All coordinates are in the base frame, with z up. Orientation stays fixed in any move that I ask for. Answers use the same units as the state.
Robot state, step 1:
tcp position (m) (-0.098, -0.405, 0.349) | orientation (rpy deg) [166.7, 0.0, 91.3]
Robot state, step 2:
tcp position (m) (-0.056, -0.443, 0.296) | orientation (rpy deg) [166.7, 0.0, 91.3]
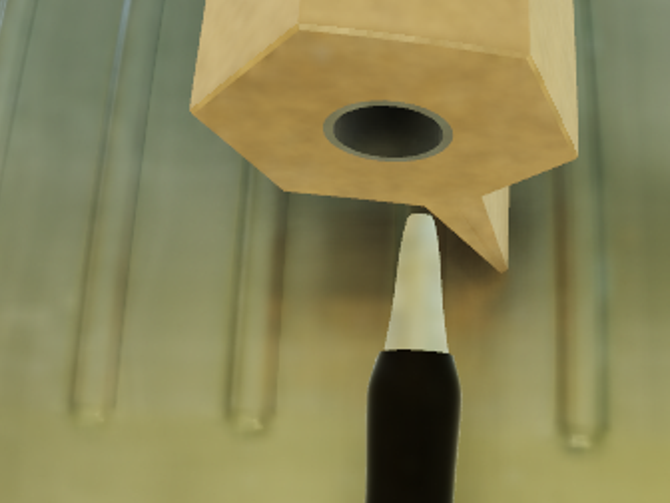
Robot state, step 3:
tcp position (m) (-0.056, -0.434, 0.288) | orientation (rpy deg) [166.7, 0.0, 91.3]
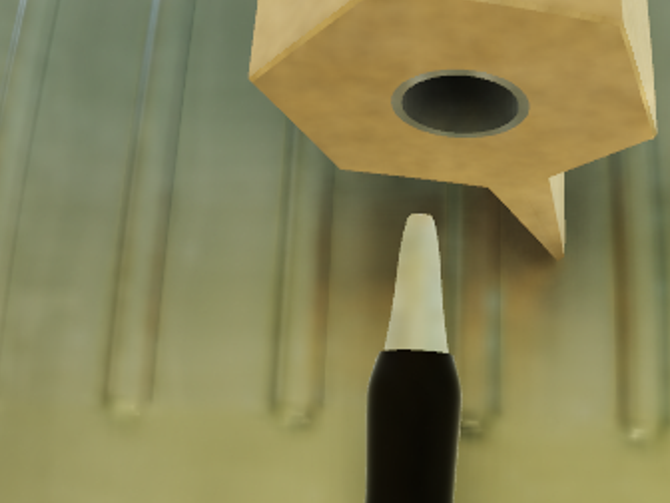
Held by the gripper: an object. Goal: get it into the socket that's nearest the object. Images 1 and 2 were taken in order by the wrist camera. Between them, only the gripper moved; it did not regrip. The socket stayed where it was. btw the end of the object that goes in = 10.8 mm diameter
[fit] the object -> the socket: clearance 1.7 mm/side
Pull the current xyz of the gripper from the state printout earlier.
(-0.056, -0.434, 0.288)
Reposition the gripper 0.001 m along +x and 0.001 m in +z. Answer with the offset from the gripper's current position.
(0.001, 0.000, 0.001)
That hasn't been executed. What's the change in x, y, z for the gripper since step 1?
(0.042, -0.029, -0.061)
